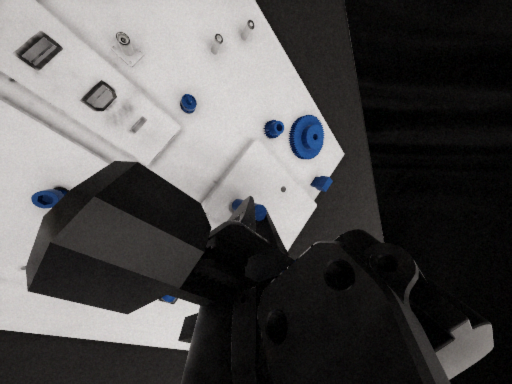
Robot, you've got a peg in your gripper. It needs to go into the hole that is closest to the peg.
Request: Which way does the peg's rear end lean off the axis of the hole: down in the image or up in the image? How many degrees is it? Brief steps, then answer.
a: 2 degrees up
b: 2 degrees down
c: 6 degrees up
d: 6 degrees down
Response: Leading end at (237, 205)
30 mm back along its center line: (249, 209)
If it were straight, that would be at (248, 212)
The difference has a component of 3.0 px up in the image
At about 0.93 px/mm, that's 3.0 / 0.93 = 3.2 mm
Its rear end leans asin(3.2 / 30) = 6° that way, so its leading end points down in the image
=> c
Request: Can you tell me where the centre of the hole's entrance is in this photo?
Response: (235, 207)
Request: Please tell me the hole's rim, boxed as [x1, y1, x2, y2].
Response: [228, 200, 242, 213]
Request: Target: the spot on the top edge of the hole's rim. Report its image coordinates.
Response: (235, 200)
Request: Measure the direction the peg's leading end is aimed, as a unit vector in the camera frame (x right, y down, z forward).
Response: [-0.51, -0.07, 0.86]
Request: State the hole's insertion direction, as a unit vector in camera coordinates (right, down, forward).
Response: [-0.47, -0.18, 0.87]
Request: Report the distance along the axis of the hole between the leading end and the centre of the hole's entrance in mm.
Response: Hard to tell from this far: about 0 to 13 mm. A closer look would settle it.
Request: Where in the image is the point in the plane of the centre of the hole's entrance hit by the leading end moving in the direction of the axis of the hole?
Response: (236, 204)
